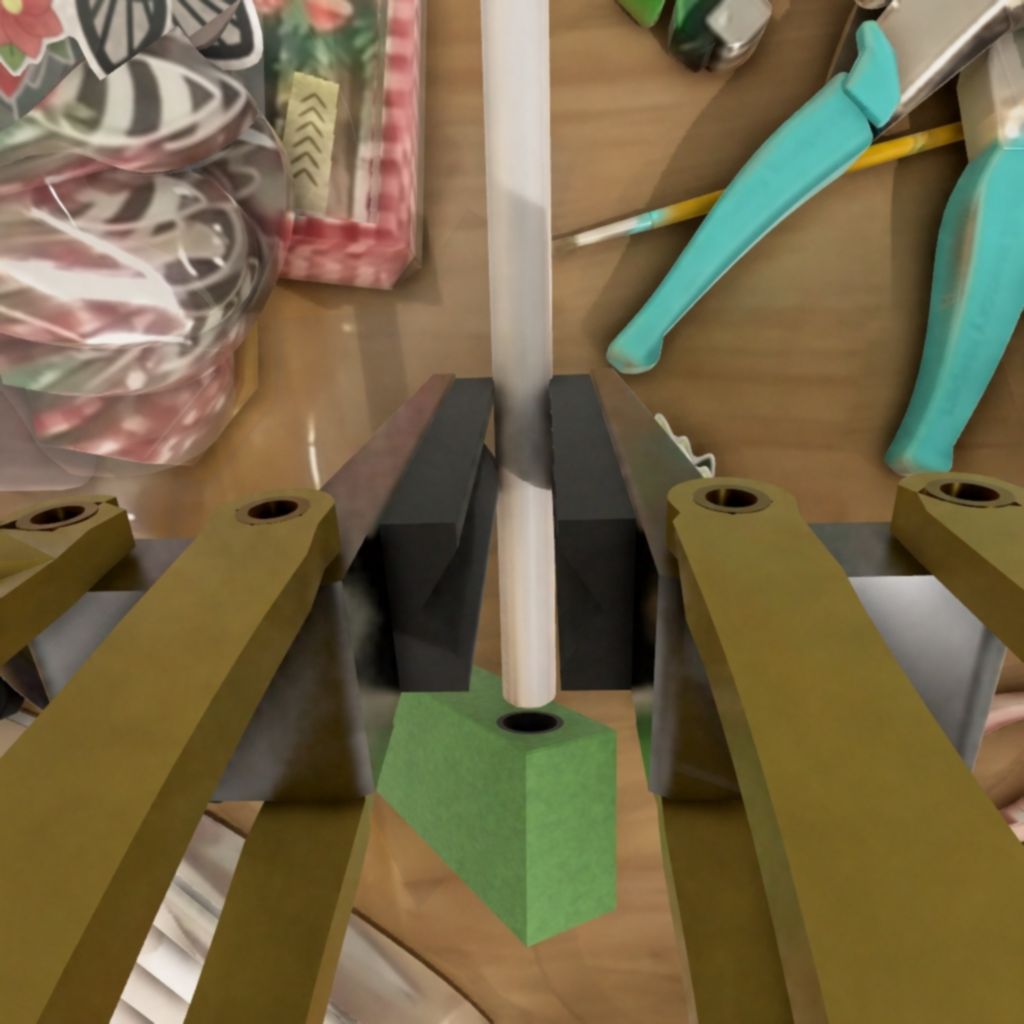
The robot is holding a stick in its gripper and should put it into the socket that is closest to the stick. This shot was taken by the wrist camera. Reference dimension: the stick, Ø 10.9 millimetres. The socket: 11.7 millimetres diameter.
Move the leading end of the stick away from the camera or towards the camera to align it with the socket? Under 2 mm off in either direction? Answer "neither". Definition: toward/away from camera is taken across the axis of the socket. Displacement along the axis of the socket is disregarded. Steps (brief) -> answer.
Leading end at [529, 696], socket at [530, 721]
Gap along the axis ≈ 6.8 mm
Pushed straight in, it lands at [529, 728]
Its miss has a component of 6.5 px towards the camera
Scale that way ≈ 1.66 px/mm
Offset = 6.5 / 1.66 = 3.9 mm
=> away
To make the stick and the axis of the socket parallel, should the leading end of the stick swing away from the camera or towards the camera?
towards
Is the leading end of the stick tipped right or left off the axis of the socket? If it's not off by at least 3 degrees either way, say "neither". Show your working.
Leading end at [529, 696]
50 mm back along its center line: [524, 458]
If it were straight, that would be at [528, 454]
The difference has a component of 3.8 px left
At about 5.08 px/mm, that's 3.8 / 5.08 = 0.7 mm
Its rear end leans asin(0.7 / 50) = 1° that way, so its leading end points right
=> neither
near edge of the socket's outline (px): [530, 731]
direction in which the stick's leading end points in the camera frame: [0.03, 0.97, 0.26]
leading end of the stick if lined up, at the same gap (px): [529, 690]
